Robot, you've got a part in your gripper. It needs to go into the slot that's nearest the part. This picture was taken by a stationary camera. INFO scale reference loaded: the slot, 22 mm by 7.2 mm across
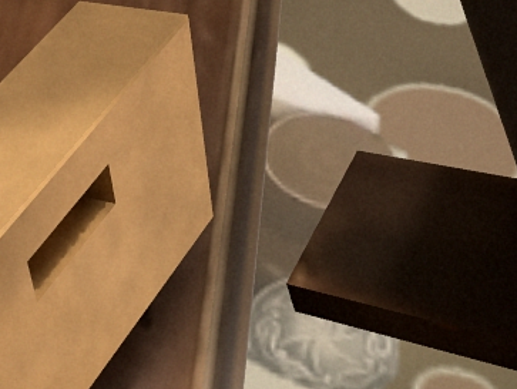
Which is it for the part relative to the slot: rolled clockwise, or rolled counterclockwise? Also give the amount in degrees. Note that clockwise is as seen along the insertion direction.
counterclockwise, 14.7°
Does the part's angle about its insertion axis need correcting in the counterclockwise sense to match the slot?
No.
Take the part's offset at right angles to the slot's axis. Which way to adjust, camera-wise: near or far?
Far.
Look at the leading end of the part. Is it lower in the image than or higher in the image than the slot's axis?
higher
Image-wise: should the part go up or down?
Down
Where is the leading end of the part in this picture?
(324, 229)
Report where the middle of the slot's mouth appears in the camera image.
(73, 231)
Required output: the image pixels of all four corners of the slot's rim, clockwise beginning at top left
(108, 163), (115, 203), (37, 302), (27, 261)
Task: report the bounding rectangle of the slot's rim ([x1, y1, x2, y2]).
[27, 163, 115, 302]
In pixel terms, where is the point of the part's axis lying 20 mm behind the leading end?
(491, 267)
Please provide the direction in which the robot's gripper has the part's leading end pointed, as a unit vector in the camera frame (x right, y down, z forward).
[-0.80, -0.23, 0.55]
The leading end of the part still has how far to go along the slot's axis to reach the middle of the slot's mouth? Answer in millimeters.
34.2 mm
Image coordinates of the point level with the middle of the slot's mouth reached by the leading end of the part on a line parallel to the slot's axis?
(82, 178)
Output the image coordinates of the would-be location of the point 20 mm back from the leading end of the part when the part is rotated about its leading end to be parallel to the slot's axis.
(493, 265)
